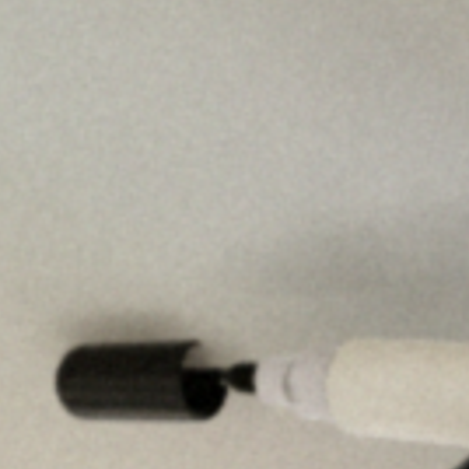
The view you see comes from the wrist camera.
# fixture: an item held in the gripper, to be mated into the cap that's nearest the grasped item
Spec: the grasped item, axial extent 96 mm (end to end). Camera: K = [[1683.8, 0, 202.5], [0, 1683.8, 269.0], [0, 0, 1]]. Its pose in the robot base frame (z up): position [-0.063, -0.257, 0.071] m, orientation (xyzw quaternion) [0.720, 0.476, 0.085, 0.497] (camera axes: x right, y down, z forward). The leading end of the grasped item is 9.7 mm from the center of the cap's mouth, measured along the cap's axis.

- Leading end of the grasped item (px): (223, 376)
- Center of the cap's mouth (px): (204, 380)
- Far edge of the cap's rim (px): (226, 379)
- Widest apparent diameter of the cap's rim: 70 px
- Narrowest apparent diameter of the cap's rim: 44 px
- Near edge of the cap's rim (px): (182, 380)
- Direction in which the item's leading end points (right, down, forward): [-0.73, -0.01, 0.68]
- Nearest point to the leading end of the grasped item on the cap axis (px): (264, 379)
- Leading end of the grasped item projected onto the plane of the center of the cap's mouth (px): (162, 377)

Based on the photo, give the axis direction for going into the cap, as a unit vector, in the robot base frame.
[0.00, -1.00, 0.00]

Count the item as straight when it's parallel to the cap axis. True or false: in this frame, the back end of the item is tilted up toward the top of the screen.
False

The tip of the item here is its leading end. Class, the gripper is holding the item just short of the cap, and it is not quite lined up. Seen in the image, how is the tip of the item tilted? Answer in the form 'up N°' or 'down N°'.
up 4°

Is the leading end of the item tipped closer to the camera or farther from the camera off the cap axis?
Farther

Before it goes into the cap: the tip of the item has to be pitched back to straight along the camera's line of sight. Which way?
Toward the lens

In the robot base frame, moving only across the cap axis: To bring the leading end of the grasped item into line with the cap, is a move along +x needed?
Yes

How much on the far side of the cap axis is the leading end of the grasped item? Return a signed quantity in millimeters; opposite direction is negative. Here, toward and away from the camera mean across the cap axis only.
-8

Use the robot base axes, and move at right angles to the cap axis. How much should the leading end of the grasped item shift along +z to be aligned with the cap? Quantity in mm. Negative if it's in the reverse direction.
-4

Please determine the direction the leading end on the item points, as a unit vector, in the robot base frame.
[0.02, -1.00, -0.09]
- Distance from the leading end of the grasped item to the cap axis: 8 mm
